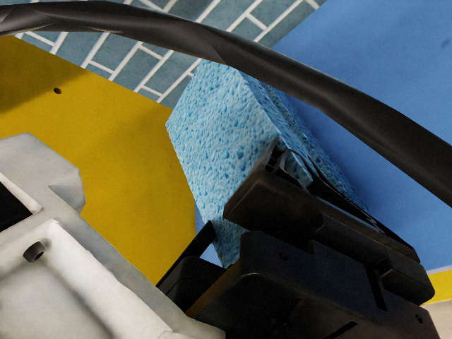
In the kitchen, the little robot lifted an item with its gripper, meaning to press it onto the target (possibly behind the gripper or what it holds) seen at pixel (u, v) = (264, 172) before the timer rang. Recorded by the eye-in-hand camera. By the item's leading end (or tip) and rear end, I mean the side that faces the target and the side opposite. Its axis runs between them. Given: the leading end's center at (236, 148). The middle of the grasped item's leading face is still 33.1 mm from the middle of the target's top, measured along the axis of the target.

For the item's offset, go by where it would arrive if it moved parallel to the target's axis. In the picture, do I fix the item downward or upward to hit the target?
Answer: Fix it downward in the picture.
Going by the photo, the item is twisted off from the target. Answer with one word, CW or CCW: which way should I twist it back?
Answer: CCW
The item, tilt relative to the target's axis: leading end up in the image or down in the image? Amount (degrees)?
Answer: up, 10.5 deg
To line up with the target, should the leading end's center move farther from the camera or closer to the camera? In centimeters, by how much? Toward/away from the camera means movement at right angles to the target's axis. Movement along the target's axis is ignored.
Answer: farther, 0.4 cm
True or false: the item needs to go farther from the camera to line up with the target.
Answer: True
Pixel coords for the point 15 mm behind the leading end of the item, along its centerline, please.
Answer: (217, 144)
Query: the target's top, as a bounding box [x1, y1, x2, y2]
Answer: [207, 81, 355, 282]
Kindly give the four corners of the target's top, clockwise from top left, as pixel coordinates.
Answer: (268, 81), (355, 204), (258, 282), (207, 152)
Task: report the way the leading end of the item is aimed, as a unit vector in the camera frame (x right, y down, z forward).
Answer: [0.78, 0.09, 0.62]
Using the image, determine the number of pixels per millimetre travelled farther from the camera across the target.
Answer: 1.0
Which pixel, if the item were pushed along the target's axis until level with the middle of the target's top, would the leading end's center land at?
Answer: (272, 163)
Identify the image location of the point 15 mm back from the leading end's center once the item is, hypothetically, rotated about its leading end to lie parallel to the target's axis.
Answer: (218, 140)
